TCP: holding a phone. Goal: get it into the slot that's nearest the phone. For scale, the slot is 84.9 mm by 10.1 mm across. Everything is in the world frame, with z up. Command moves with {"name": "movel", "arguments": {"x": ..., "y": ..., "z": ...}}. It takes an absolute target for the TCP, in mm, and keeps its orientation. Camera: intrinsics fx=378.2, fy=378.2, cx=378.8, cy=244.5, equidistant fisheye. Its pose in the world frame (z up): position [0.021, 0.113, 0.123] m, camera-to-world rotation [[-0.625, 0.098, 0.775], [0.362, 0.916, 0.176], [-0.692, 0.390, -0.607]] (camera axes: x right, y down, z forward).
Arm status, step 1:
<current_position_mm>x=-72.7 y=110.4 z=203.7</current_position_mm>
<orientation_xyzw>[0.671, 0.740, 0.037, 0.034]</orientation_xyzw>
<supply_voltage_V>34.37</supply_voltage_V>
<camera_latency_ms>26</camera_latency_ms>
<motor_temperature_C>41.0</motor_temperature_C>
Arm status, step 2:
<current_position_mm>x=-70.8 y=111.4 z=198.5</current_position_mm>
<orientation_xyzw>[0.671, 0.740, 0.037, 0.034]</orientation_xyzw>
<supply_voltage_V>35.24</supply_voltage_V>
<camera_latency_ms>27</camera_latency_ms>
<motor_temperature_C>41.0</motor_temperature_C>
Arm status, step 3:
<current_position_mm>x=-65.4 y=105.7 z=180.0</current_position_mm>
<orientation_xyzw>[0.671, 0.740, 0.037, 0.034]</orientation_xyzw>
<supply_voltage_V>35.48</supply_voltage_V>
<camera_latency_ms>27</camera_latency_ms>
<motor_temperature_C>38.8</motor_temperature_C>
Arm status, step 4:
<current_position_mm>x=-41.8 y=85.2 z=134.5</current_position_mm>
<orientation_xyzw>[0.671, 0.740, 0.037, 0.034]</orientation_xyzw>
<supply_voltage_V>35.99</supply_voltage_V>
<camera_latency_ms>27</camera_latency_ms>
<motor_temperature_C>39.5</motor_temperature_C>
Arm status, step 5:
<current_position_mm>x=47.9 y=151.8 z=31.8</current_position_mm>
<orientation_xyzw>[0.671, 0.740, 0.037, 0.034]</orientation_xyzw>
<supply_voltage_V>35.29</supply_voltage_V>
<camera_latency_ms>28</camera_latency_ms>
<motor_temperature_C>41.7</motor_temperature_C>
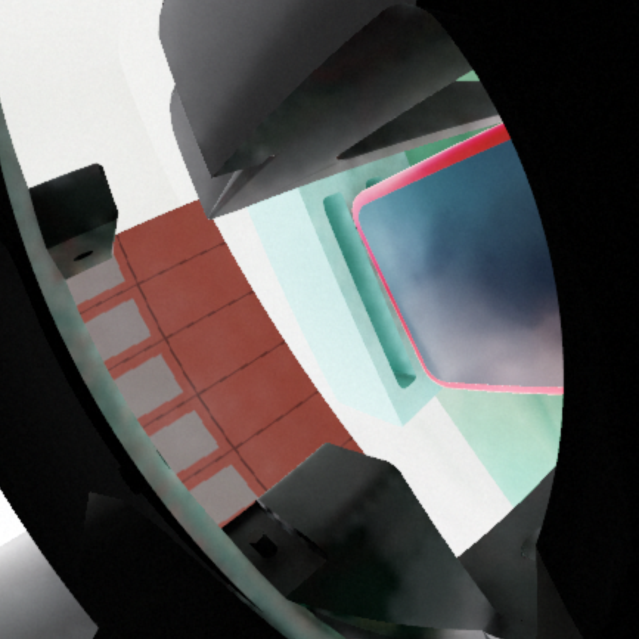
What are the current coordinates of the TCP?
x=47.9 y=151.8 z=31.8

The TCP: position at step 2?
x=-70.8 y=111.4 z=198.5
